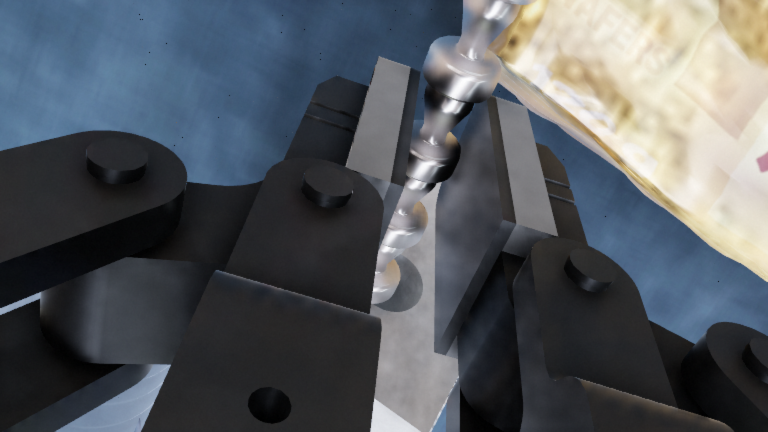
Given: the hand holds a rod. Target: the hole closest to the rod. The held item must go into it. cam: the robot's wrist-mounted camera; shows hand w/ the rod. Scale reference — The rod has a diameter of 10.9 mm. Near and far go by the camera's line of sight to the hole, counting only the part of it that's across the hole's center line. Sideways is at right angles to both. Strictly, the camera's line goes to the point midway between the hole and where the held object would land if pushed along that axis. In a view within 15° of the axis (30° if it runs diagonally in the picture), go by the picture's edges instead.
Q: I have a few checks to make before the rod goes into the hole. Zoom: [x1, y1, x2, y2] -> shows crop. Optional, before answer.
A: [240, 130, 500, 390]
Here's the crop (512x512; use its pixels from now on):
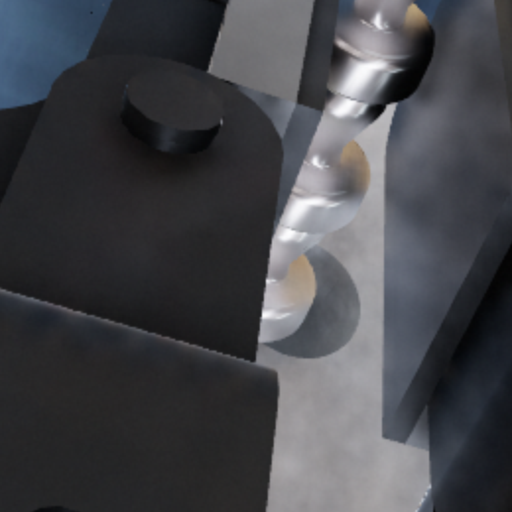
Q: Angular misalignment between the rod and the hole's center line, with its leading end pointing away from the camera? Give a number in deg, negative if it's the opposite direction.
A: -7
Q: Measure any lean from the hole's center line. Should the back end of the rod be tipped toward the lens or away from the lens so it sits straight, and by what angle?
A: Toward the lens, 7°
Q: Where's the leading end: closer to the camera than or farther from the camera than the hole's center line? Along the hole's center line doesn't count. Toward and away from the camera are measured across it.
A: Closer
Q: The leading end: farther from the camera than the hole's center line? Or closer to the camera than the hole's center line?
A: Closer
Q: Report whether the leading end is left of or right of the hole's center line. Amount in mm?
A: Left, 3 mm
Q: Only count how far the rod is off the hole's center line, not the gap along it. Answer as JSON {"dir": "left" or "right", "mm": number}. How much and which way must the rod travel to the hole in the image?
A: {"dir": "right", "mm": 3}
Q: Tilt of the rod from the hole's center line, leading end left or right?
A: Right
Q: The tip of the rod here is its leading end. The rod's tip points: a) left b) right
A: b
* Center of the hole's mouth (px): (295, 295)
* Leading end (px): (250, 300)
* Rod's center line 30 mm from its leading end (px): (350, 75)
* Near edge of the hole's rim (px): (263, 344)
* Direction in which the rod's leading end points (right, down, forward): [-0.29, 0.69, 0.66]
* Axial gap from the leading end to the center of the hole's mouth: 3 mm
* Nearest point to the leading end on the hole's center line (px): (304, 282)
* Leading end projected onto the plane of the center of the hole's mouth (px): (242, 313)
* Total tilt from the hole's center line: 9 degrees
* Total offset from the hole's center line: 7 mm
